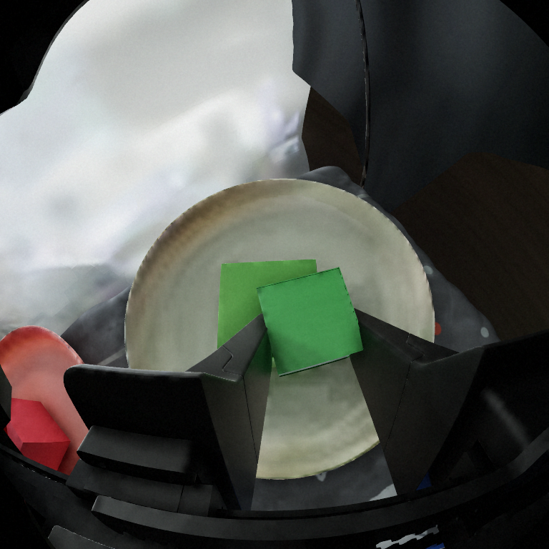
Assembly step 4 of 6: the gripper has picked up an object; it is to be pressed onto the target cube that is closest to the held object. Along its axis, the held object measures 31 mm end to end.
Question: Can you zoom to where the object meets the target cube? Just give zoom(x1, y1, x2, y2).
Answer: zoom(170, 220, 470, 520)
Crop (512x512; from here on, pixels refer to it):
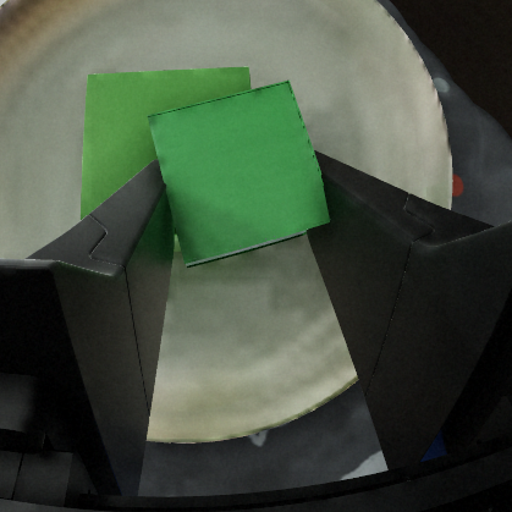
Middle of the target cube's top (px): (167, 147)
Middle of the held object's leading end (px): (230, 195)
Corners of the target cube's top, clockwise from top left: (87, 73), (249, 65), (261, 232), (78, 235)
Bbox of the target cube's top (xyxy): [78, 65, 261, 235]
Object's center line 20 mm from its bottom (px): (237, 178)
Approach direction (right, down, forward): [0.08, 0.41, 0.91]
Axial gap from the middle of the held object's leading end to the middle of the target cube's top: 5 mm
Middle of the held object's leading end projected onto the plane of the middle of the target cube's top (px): (230, 199)
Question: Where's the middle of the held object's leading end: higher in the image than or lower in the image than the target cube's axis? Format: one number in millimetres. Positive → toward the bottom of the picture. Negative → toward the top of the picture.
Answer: 15
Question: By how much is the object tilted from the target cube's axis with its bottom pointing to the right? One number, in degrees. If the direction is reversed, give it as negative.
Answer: -3
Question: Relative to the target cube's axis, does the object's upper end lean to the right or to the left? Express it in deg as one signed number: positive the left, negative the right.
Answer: -3
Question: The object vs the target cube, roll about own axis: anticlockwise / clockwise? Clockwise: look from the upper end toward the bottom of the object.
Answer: Anticlockwise
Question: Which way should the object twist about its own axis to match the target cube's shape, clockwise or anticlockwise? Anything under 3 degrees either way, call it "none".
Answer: Clockwise
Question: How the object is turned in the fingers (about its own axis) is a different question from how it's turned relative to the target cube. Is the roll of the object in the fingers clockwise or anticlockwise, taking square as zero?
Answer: Anticlockwise
